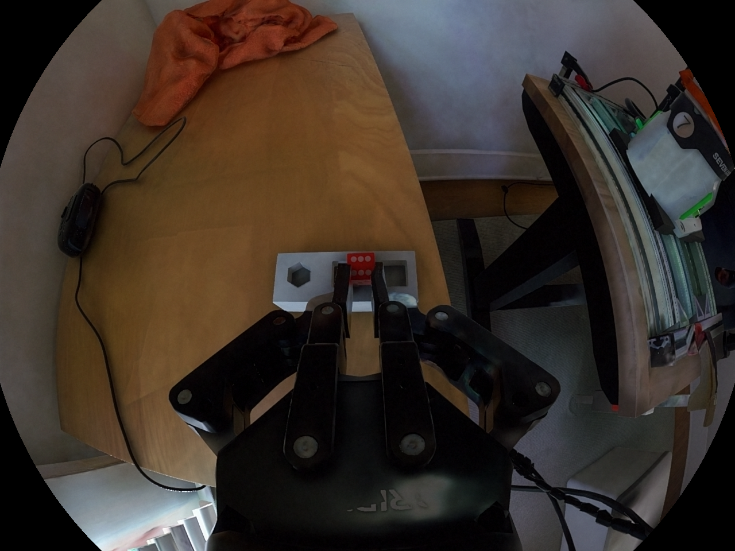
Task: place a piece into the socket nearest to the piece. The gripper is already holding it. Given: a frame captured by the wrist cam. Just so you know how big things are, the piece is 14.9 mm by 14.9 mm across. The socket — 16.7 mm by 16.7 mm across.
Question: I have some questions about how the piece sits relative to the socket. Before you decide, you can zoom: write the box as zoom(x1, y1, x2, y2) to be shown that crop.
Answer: zoom(320, 220, 420, 320)
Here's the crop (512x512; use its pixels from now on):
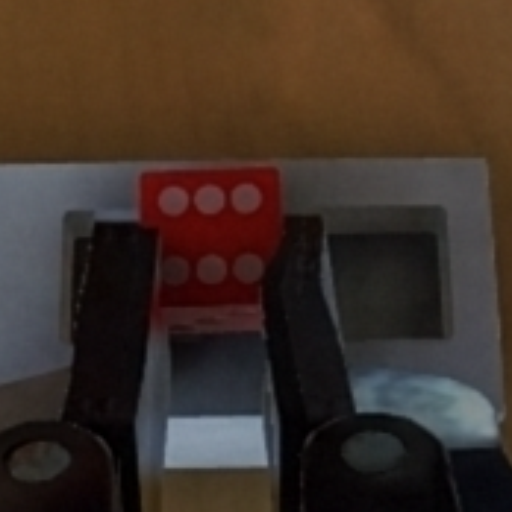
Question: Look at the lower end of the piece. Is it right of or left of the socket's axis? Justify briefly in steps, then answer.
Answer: Lower end at [215, 269], socket at [131, 275]
Gap along the axis ≈ 3.6 mm
Pushed straight in, it lands at [216, 279]
Its miss has a component of 82.9 px right
Scale that way ≈ 8.6 px/mm
Offset = 82.9 / 8.6 = 9.6 mm
Final answer: Right
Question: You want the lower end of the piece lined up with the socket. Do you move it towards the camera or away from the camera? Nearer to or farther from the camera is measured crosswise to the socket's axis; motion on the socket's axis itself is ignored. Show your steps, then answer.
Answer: Lower end at [215, 269], socket at [131, 275]
Gap along the axis ≈ 3.6 mm
Pushed straight in, it lands at [216, 279]
Its miss has a component of 19.3 px towards the camera
Scale that way ≈ 8.07 px/mm
Offset = 19.3 / 8.07 = 2.4 mm
Final answer: Away
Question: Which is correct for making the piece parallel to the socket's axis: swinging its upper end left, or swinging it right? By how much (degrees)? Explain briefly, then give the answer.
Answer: Lower end at [215, 269]
10 mm back along its center line: [212, 246]
If it were straight, that would be at [213, 237]
The difference has a component of 2.2 px left
At about 9.39 px/mm, that's 2.2 / 9.39 = 0.2 mm
Its upper end leans asin(0.2 / 10) = 1° that way, so its lower end points right
Final answer: Right, 1°
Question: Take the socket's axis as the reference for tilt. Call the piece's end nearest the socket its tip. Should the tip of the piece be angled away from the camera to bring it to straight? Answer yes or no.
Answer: no
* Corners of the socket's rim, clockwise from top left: [63, 210], [203, 208], [203, 343], [58, 344]
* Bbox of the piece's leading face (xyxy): [149, 204, 284, 335]
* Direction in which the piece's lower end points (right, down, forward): [0.02, 0.23, 0.97]
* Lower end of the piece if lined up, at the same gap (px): [129, 265]
